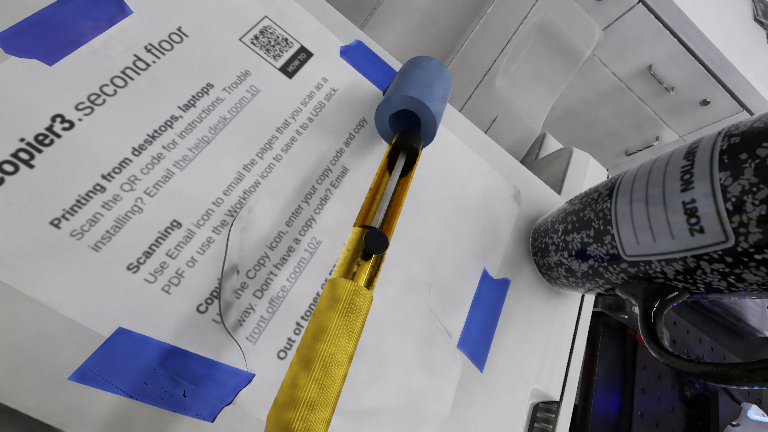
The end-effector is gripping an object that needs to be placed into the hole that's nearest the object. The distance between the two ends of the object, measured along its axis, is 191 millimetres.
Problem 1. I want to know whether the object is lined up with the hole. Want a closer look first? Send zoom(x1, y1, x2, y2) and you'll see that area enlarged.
zoom(320, 80, 480, 240)
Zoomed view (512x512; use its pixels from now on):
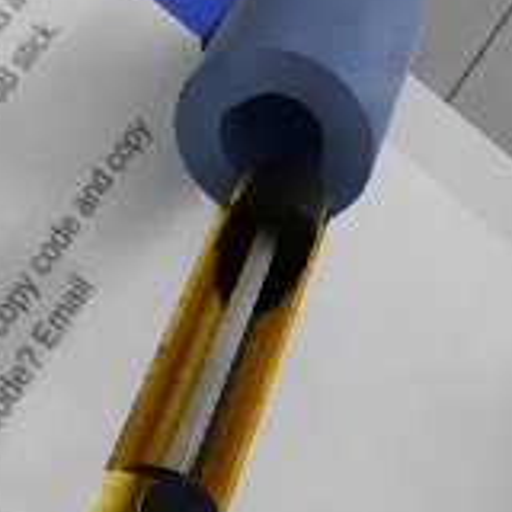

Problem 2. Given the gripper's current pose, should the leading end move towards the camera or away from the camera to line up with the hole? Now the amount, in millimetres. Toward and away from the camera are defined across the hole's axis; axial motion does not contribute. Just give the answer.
towards, 4.3 mm

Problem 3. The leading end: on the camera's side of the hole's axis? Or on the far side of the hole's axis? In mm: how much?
far side, 4.3 mm
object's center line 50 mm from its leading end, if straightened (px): (201, 382)
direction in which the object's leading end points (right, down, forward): [0.29, -0.76, 0.58]
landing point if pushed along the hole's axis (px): (291, 175)
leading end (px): (285, 190)
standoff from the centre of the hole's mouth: 4.9 mm

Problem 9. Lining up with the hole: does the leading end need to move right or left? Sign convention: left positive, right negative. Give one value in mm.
5.4

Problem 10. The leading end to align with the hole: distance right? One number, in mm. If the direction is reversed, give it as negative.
-5.4
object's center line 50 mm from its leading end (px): (199, 407)

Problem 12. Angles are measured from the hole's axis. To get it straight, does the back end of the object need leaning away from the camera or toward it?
Toward the camera

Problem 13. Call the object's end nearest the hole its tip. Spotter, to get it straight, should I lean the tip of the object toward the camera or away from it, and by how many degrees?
Away from the camera, 6°
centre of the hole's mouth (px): (272, 143)
